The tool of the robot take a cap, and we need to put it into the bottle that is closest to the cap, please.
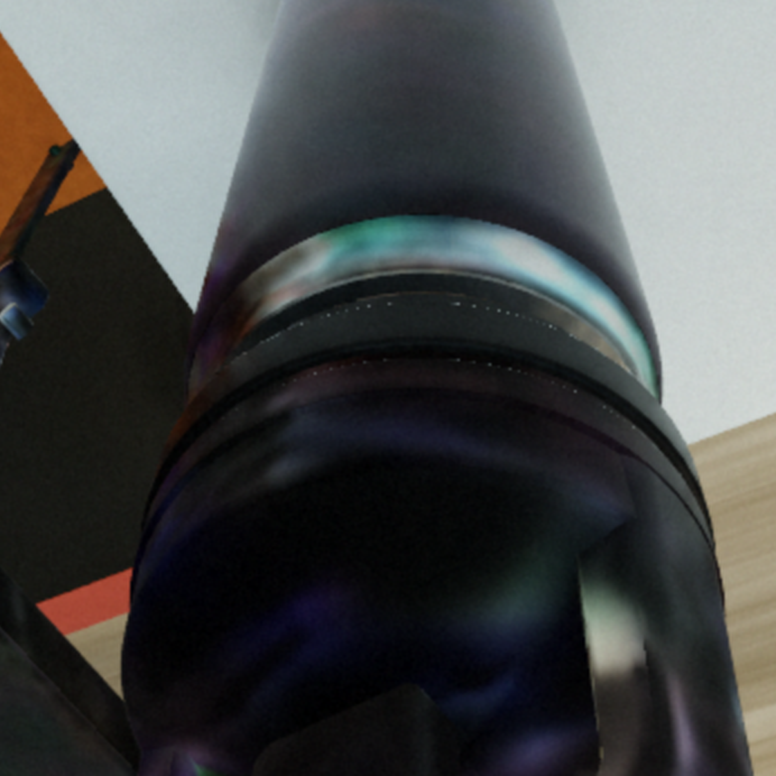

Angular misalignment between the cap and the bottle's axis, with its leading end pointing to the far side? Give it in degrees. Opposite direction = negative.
1

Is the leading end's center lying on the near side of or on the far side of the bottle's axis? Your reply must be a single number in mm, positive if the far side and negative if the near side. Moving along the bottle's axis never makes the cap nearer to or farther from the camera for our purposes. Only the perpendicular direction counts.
-12.9

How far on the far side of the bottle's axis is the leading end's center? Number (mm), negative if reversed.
-12.9

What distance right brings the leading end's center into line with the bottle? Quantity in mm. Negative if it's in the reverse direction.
-0.4

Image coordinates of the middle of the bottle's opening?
(422, 470)

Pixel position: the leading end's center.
(424, 498)

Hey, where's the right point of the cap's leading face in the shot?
(665, 499)

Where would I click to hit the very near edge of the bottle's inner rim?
(419, 289)

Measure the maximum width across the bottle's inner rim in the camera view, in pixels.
423

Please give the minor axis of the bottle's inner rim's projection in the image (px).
330

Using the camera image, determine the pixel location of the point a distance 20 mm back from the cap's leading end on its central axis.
(423, 597)

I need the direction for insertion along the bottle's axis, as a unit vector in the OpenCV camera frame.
[0.03, -0.49, 0.87]

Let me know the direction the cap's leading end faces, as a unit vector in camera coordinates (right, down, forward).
[0.05, -0.47, 0.88]

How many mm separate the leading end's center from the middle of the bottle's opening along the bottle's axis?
21.5 mm

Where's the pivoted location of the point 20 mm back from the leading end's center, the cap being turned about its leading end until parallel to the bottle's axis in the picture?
(426, 600)

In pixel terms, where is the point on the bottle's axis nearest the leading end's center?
(423, 563)

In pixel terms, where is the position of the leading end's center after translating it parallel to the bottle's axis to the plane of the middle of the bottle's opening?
(423, 407)
